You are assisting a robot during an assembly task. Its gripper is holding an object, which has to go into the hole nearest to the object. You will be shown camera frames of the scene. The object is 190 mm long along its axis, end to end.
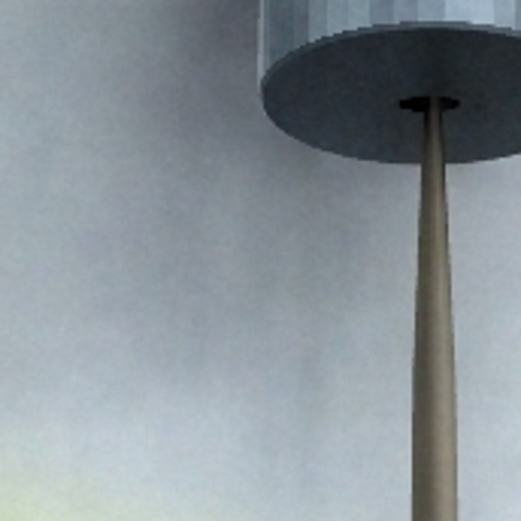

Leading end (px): [432, 99]
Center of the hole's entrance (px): [429, 104]
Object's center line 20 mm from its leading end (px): [433, 259]

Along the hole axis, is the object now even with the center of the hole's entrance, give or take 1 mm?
Yes
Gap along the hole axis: 0.6 mm
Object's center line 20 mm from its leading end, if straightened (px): [431, 255]
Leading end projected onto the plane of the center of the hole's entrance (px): [432, 94]

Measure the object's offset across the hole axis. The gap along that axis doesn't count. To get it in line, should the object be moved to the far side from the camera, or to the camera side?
To the far side from the camera, 2.9 mm.

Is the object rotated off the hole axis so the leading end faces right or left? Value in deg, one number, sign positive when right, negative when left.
-1

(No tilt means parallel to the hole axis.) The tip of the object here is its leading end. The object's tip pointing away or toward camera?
toward

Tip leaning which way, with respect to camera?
Toward the camera.
